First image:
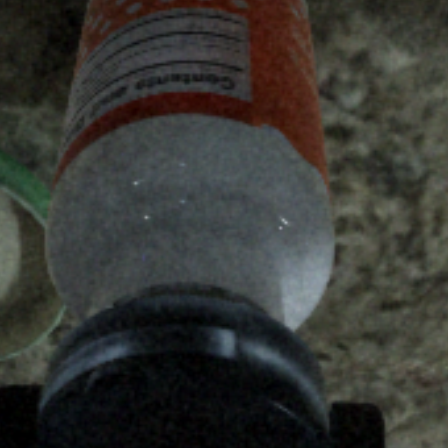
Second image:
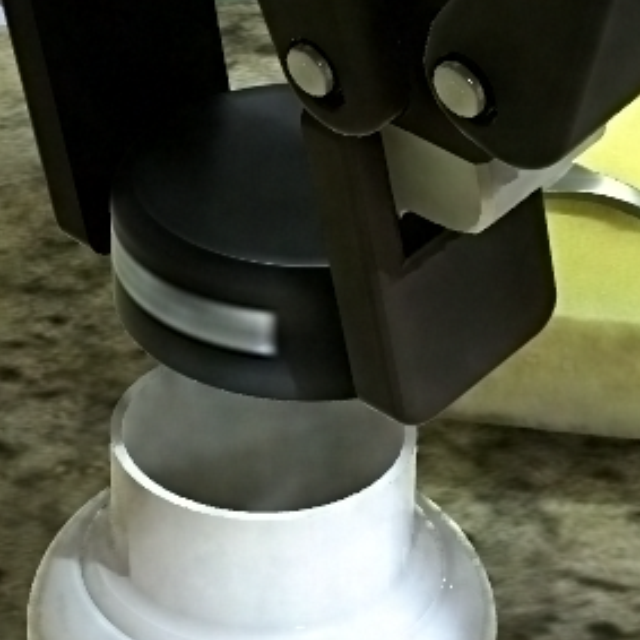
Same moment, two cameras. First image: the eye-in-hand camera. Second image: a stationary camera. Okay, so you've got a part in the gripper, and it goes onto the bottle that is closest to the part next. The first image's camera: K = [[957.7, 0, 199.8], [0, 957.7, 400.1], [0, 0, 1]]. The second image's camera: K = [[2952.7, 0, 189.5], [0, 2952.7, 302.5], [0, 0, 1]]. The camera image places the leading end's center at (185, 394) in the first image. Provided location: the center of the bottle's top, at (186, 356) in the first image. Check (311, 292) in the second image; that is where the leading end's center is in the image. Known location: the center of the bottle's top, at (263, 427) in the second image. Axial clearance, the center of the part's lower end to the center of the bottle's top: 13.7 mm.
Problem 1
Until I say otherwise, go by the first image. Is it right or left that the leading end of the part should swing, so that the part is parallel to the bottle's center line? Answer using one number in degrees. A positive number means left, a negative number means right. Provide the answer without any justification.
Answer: 0

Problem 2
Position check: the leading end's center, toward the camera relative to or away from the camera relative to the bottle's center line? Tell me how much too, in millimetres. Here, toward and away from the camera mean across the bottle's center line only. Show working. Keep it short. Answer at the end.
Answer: The first image: leading end at (185, 394), bottle at (186, 356)
The second image: leading end at (311, 292), bottle at (263, 427)
Let g be the gap along the axis, d the offset away from the first image's camera, and s the offset to the right in the first image
s ≈ 0.0 mm
In the first image it looks 5.4 mm out along the axis: 0.73 g + 0.69 d = 5.4
In the second image it looks 13.8 mm out along the axis: 0.82 g - 0.41 d - 0.41 s = 13.8
Solving: g = 13.6 mm, d = -6.5 mm
Answer: toward, 6.5 mm

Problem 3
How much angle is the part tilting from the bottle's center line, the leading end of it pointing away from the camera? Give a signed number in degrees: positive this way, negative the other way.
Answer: -1
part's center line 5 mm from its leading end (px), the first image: (183, 422)
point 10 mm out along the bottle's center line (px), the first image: (184, 405)
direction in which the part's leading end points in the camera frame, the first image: [0.02, -0.77, 0.64]
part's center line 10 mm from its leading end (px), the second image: (311, 207)
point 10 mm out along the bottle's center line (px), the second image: (264, 346)
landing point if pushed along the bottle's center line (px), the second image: (308, 402)
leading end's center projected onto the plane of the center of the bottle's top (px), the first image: (187, 327)

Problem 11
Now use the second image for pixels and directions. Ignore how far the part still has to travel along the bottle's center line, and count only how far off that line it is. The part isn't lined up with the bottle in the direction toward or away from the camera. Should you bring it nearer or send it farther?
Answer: Nearer

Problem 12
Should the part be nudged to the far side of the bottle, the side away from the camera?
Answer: No
